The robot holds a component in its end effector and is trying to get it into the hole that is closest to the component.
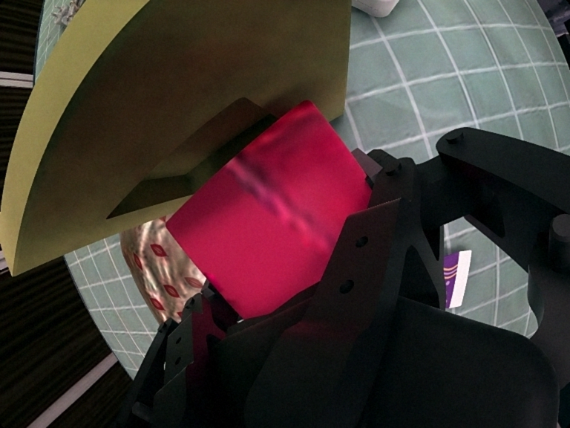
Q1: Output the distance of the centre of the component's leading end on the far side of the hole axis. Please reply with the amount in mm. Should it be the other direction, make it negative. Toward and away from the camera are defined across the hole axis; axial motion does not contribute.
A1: 6

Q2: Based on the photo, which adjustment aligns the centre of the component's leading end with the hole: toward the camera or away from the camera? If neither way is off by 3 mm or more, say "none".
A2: Toward

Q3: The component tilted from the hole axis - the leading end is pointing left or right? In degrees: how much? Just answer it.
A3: 7.9° left

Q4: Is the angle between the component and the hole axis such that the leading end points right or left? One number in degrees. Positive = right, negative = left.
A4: -7.9

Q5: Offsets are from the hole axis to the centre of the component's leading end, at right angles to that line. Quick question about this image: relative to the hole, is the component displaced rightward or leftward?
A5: It's displaced rightward.

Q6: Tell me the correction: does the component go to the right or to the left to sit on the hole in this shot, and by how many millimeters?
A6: To the left, 19 millimeters

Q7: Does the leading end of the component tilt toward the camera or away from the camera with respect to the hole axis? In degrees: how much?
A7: 1.9° toward

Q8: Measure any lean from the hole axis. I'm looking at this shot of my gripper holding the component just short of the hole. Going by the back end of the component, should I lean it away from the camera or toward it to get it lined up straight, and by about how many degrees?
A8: Toward the camera, 1.9°

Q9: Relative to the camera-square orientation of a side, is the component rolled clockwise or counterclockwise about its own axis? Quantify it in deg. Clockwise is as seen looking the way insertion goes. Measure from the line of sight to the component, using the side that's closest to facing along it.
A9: 16.2° counterclockwise

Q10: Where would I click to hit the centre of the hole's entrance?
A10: [208, 164]

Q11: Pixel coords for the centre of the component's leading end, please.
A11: [252, 159]

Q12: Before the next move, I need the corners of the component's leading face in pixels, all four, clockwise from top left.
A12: [161, 225], [307, 96], [317, 119], [228, 190]

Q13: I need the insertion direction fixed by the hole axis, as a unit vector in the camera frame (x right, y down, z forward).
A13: [-0.50, -0.86, -0.08]

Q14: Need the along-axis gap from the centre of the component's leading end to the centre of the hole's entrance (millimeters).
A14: 7

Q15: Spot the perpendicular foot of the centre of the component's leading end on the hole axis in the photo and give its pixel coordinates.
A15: [215, 177]

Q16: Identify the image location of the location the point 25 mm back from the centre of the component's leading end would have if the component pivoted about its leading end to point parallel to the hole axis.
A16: [279, 206]

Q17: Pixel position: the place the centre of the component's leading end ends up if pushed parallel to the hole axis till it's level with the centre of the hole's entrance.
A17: [245, 147]

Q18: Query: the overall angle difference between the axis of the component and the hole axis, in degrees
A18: 8.1
